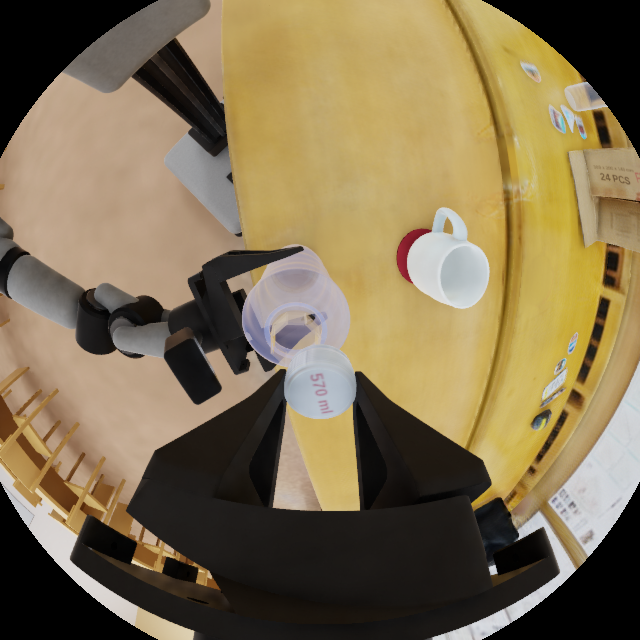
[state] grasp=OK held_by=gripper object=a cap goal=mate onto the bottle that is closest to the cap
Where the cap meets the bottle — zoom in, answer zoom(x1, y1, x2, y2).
zoom(250, 270, 420, 440)
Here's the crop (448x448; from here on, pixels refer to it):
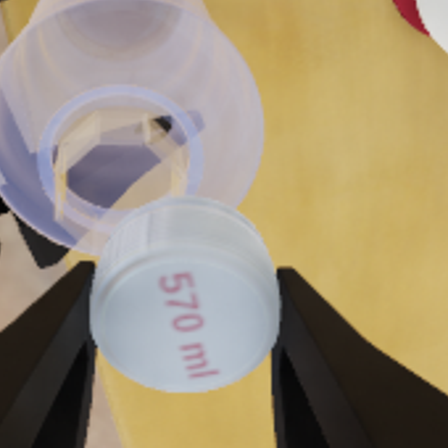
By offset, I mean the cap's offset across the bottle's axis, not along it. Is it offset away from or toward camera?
Away
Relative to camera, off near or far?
Far
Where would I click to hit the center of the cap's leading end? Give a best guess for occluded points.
[185, 268]
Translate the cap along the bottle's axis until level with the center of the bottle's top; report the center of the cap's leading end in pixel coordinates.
[180, 240]
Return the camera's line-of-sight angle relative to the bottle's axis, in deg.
28°
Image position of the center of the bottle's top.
[120, 199]
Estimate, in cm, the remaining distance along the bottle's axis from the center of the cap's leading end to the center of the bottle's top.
1.02 cm
